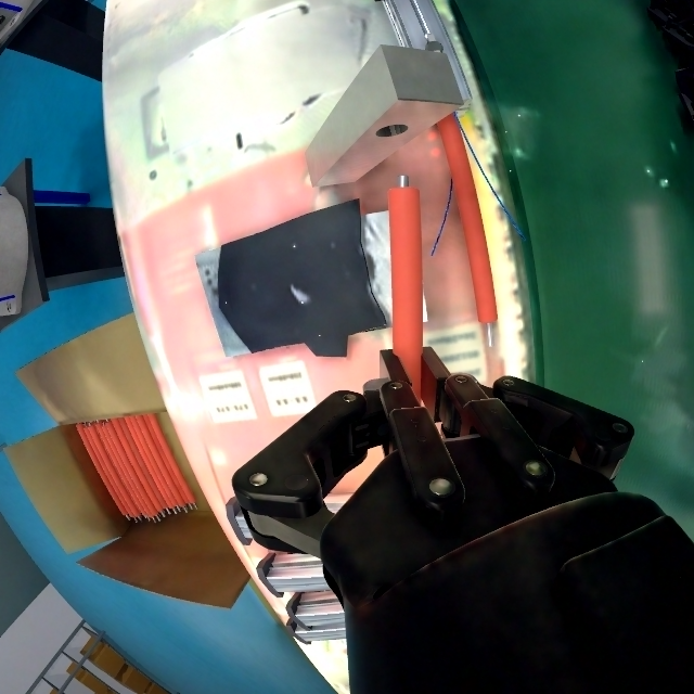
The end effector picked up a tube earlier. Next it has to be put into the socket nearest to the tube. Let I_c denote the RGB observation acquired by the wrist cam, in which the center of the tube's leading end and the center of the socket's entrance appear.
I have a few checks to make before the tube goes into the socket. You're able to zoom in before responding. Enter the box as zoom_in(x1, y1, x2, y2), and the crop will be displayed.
zoom_in(320, 80, 540, 300)
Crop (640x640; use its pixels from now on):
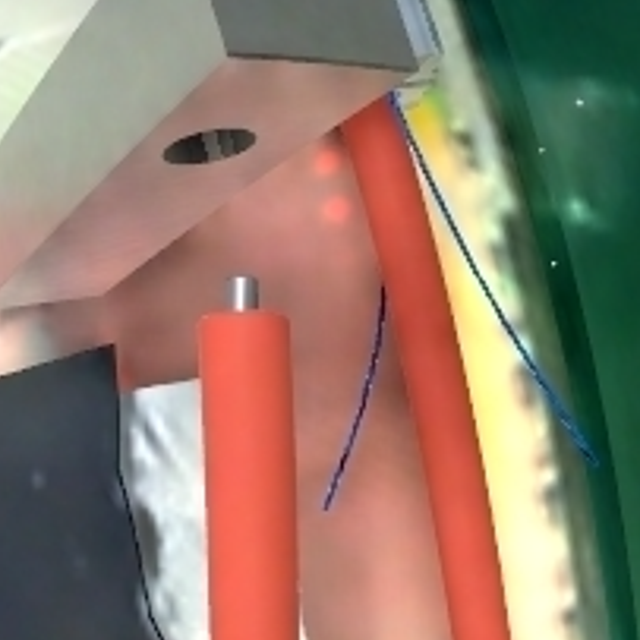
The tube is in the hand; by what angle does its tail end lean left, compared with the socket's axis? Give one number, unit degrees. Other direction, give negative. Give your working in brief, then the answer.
Leading end at (241, 277)
50 mm back along its center line: (253, 587)
If it were straight, that would be at (306, 582)
The difference has a component of 52.7 px left
At about 6.24 px/mm, that's 52.7 / 6.24 = 8.4 mm
Its tail end leans asin(8.4 / 50) = 10° that way, so its leading end points right
Answer: 10
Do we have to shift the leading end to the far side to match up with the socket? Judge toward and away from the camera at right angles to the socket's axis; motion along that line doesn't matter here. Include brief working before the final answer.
Leading end at (241, 277), socket at (209, 147)
Gap along the axis ≈ 21.7 mm
Pushed straight in, it lands at (209, 154)
Its miss has a component of 7.6 px to the far side
Scale that way ≈ 2.03 px/mm
Offset = 7.6 / 2.03 = 3.7 mm
Answer: no
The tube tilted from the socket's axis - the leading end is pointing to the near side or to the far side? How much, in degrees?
0 degrees
